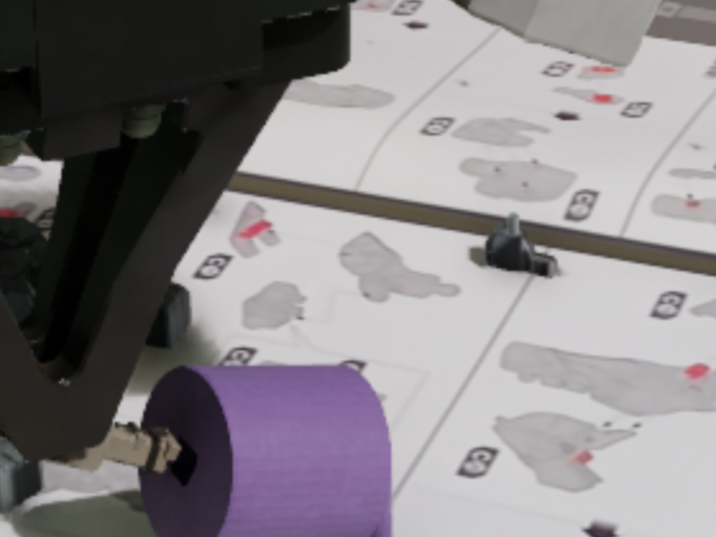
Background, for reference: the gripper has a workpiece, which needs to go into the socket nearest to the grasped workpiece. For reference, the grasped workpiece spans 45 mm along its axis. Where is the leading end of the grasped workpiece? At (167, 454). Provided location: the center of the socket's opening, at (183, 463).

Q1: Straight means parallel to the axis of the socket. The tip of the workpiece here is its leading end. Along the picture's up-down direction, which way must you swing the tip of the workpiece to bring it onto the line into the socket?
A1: Upward
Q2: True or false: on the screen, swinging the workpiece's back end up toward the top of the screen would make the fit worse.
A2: True
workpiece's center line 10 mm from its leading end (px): (116, 442)
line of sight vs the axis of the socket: 60.1°
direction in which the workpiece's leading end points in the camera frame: [0.78, 0.18, 0.60]
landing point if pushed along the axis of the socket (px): (177, 453)
